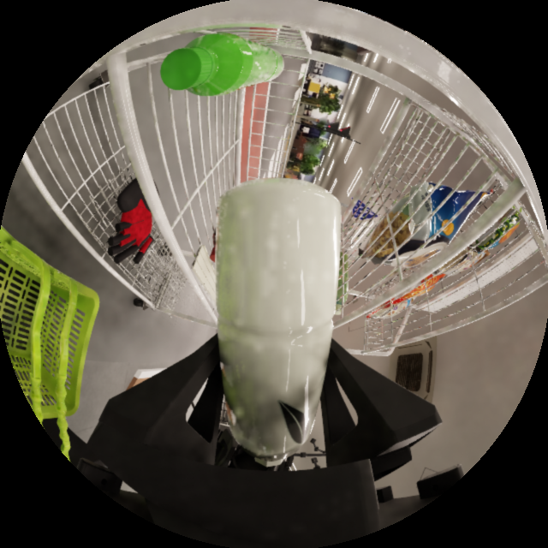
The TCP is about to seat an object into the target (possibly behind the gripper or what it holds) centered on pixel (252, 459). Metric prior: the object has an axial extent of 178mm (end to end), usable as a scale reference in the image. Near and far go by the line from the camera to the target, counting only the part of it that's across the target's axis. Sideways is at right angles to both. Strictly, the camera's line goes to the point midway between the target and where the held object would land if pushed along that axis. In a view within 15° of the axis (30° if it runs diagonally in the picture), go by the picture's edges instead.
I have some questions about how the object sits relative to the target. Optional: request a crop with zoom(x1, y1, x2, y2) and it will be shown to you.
zoom(210, 350, 350, 490)
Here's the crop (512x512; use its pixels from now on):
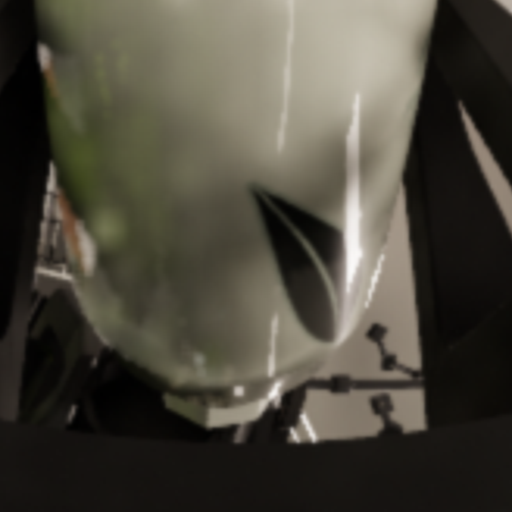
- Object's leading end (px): x=218, y=380
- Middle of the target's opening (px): x=157, y=402
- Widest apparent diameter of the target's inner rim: 131 px
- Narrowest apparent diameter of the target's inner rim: 100 px
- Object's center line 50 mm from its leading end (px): x=223, y=253
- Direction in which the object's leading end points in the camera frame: [-0.03, 0.99, 0.13]
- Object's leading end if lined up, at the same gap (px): x=162, y=393
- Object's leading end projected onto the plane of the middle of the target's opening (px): x=212, y=389
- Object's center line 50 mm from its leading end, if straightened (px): x=287, y=260
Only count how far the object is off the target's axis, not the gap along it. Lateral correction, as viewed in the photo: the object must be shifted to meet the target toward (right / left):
Left
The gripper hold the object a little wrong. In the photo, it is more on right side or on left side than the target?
Right side
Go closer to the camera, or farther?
Closer.
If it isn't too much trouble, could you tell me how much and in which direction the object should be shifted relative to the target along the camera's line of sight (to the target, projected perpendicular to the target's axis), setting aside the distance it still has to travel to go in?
10 mm toward the camera
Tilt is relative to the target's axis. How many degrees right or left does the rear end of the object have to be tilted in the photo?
12° right.
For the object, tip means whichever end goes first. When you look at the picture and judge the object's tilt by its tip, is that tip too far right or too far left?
The tip is too far right.
